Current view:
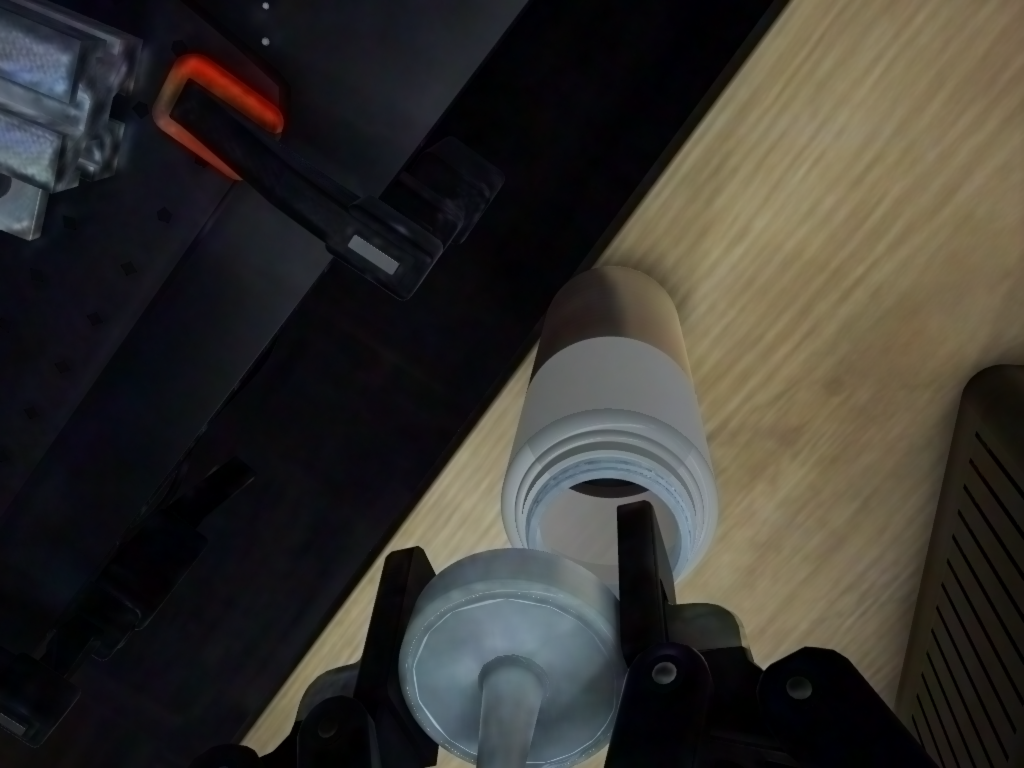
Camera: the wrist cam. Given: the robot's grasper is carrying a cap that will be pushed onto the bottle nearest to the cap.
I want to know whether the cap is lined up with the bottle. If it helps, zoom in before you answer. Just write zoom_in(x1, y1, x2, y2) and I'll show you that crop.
zoom_in(340, 288, 820, 768)
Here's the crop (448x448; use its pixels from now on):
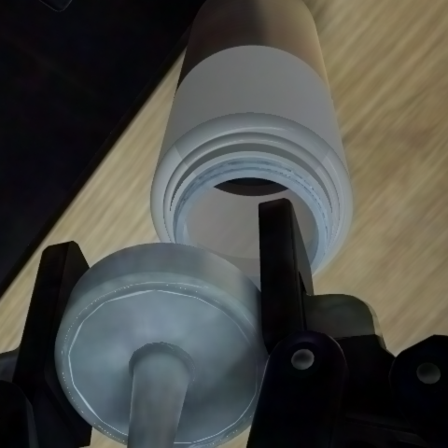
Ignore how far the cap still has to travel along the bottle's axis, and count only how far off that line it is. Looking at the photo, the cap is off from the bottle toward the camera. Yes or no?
No
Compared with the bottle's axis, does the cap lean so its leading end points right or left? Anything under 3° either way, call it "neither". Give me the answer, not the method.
neither
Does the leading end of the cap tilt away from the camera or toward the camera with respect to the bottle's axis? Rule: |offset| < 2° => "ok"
ok
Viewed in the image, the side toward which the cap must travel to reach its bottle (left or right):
Right
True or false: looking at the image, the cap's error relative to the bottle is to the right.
False
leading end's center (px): (168, 333)
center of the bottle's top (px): (250, 238)
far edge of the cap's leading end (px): (162, 416)
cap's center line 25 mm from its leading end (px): (152, 428)
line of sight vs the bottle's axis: 30.6°
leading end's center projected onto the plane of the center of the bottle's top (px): (183, 238)
